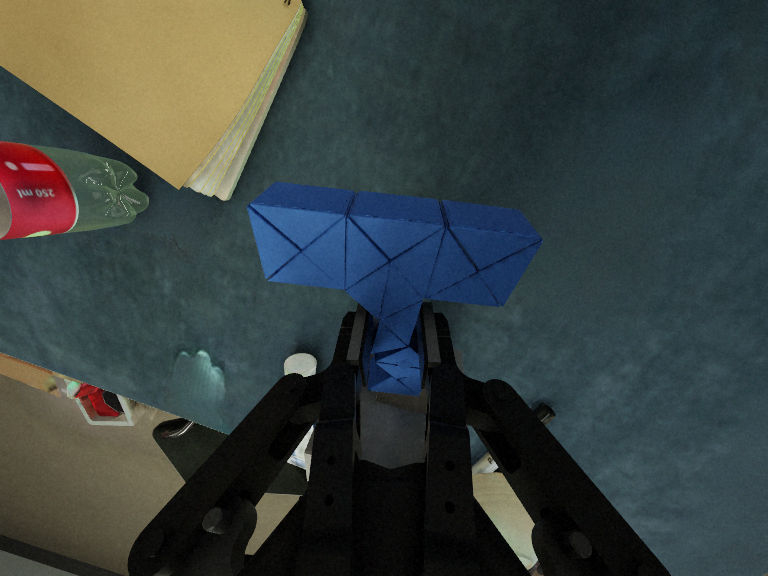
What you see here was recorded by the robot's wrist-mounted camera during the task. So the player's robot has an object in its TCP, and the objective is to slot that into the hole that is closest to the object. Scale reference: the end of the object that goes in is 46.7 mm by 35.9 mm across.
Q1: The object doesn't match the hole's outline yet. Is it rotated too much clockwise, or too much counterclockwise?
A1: It's rotated too much counterclockwise.
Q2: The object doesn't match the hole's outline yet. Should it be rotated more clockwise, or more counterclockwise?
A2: It should be rotated more clockwise.
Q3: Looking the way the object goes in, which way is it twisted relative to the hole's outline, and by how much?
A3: Counterclockwise, 8°
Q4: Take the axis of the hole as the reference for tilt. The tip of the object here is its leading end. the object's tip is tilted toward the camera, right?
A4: no
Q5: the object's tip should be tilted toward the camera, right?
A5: yes
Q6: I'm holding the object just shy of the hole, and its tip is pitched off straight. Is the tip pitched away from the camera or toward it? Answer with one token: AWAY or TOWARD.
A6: AWAY
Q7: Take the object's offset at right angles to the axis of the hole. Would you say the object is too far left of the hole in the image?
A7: Yes
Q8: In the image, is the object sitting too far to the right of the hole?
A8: No
